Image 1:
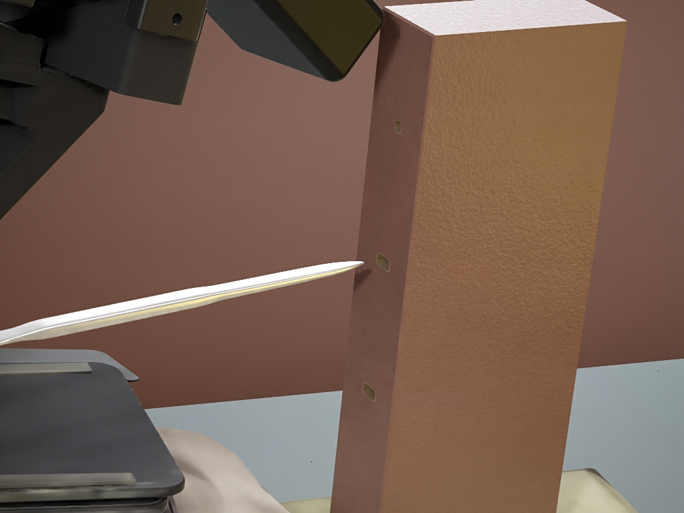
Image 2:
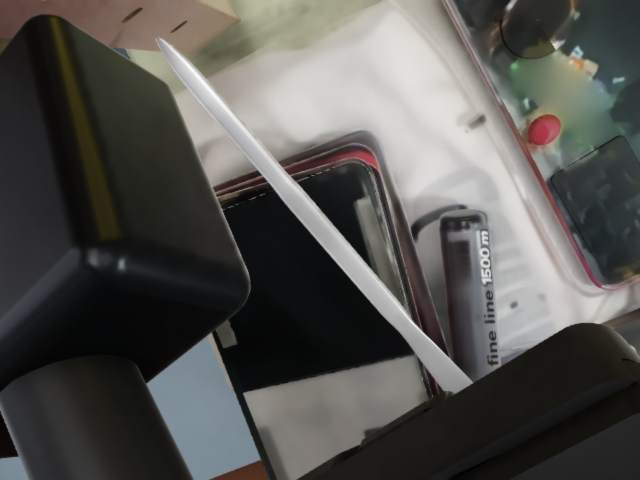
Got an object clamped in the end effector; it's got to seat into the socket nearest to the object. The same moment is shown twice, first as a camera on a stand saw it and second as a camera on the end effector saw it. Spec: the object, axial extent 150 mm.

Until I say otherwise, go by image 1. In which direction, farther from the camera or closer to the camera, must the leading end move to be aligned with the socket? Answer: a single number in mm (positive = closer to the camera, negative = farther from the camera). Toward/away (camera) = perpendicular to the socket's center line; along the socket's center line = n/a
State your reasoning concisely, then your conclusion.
Image 1: leading end at (363,262), socket at (383,262)
Image 2: leading end at (156,36), socket at (131,15)
Let g be the gap along the axis, d the offset away from image 1's camera, and s the offset downward in image 1
s ≈ -0.6 mm
In image 1 it looks 5.1 mm out along the axis: 0.86 g + 0.51 d = 5.1
In image 2 it looks 2.0 mm across the axis (right is positive): -0.75 d + 0.66 s = 2.0
Solving: g = 7.8 mm, d = -3.2 mm
Final answer: -3.2

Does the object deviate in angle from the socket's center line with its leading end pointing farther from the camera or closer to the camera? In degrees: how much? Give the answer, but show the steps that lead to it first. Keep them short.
If it were straight, the object would be seen about 60° from end-on
It's seen about 53° from end-on
Its back end leans 60 - 53 = 7° closer to the camera, so its leading end points farther from the camera
Final answer: farther, 7°

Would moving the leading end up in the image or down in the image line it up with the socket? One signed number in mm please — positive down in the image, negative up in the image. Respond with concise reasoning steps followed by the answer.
Leading end at (363,262), socket at (383,262)
Gap along the axis ≈ 7.9 mm
Pushed straight in, it lands at (389,259)
Its miss has a component of 2.4 px up in the image
Scale that way ≈ 3.79 px/mm
Offset = 2.4 / 3.79 = 0.6 mm
Final answer: 0.6

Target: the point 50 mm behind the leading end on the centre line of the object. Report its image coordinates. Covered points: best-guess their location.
(205,295)

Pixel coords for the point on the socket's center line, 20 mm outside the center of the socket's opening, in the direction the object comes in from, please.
(317,270)

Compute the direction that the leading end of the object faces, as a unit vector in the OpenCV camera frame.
[0.79, -0.16, 0.59]

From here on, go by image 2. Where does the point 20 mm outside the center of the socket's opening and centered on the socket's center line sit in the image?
(179,85)

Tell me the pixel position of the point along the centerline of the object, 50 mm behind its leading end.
(286,187)

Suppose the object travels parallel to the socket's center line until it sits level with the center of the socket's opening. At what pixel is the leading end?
(136,8)
